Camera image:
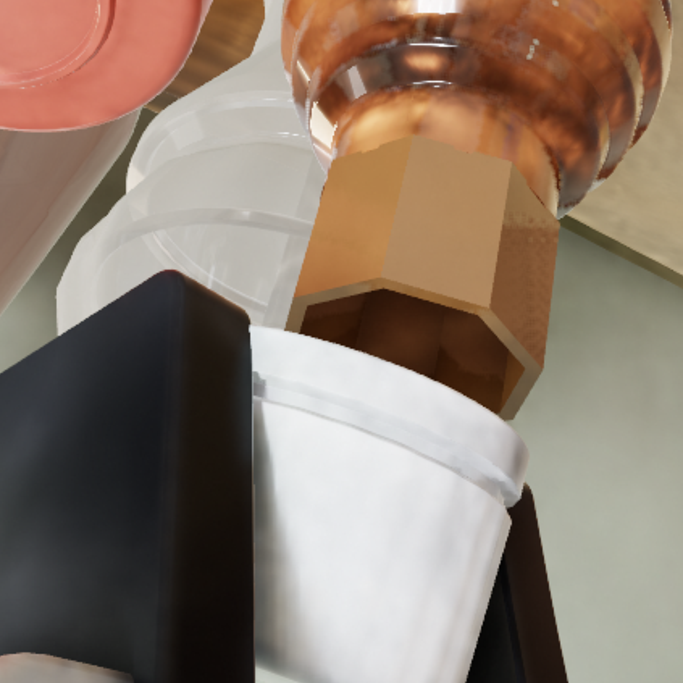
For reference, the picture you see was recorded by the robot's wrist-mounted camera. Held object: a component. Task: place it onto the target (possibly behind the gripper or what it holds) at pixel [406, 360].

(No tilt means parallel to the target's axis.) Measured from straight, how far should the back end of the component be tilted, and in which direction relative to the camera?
15.8°, toward the camera
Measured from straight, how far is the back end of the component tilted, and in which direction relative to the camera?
15.8°, away from the camera
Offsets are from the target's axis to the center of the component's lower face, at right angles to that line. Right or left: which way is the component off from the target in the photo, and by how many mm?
Left, 4.7 mm
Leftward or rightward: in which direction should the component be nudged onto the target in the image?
Rightward
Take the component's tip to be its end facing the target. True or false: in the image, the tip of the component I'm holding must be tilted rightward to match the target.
False
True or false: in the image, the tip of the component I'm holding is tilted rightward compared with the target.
True
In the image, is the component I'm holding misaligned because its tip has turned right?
Yes
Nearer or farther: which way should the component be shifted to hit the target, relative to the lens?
Farther
